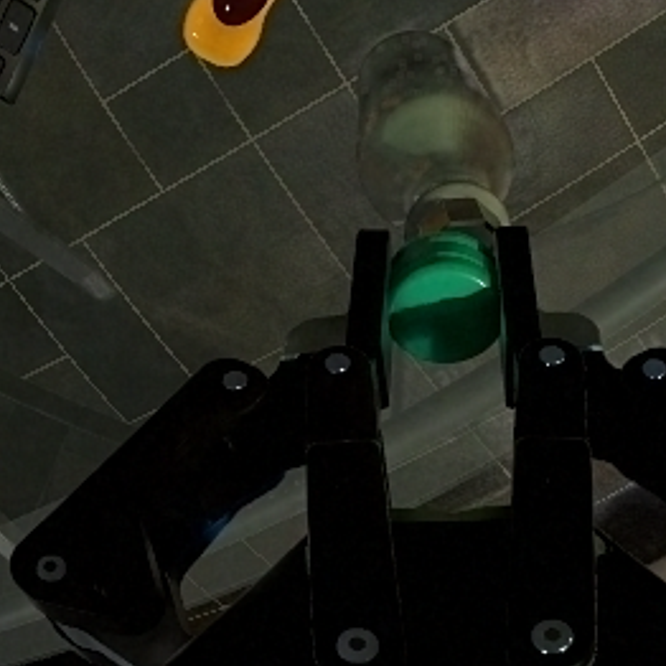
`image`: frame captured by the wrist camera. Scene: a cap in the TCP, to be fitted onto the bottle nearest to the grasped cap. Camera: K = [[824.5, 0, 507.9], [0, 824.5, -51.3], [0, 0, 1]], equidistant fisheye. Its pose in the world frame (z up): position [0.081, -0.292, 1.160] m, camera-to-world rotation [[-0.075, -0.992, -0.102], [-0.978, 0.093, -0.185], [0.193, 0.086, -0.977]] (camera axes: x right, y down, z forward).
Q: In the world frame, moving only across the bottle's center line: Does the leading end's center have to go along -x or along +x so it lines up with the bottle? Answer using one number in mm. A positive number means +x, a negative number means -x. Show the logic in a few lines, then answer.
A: Move right ≈ 6.4 mm, along [0.16, -0.99, 0.00]
Move to the far side ≈ -1.8 mm, along [-0.99, -0.16, 0.00]
x: 6.4 × 0.16 + -1.8 × -0.99 = 2.8 mm
Final answer: 2.8
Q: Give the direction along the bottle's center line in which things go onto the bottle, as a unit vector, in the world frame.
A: [0.00, 0.00, -1.00]
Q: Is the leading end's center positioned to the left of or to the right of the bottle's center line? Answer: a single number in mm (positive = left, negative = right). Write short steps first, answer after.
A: Leading end at [444, 279], bottle at [467, 258]
Gap along the axis ≈ 3.6 mm
Pushed straight on, it lands at [442, 272]
Its miss has a component of 27.9 px left
Scale that way ≈ 4.35 px/mm
Offset = 27.9 / 4.35 = 6.4 mm
Final answer: 6.4
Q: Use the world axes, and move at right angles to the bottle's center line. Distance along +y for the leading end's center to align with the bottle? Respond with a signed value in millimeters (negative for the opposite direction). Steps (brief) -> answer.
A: Move right ≈ 6.4 mm, along [0.16, -0.99, 0.00]
Move to the far side ≈ -1.8 mm, along [-0.99, -0.16, 0.00]
y: 6.4 × -0.99 + -1.8 × -0.16 = -6.0 mm
Final answer: -6.0
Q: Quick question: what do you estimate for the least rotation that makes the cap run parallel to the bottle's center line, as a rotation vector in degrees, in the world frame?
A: [6, 2, 0]
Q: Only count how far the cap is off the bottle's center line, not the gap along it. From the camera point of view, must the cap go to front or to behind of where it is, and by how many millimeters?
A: To front, 1.8 mm
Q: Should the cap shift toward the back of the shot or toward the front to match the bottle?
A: Toward the front
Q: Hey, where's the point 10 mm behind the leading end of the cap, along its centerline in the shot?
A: [445, 301]
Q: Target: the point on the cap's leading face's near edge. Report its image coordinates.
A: [429, 230]
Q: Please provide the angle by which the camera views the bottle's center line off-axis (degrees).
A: 28
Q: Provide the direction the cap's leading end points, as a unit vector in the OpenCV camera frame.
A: [-0.09, -0.12, 0.99]
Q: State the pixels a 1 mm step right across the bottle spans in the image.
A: 4.4
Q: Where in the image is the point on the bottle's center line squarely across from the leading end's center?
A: [469, 264]
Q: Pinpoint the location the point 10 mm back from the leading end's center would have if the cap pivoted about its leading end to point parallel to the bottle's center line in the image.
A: [449, 300]
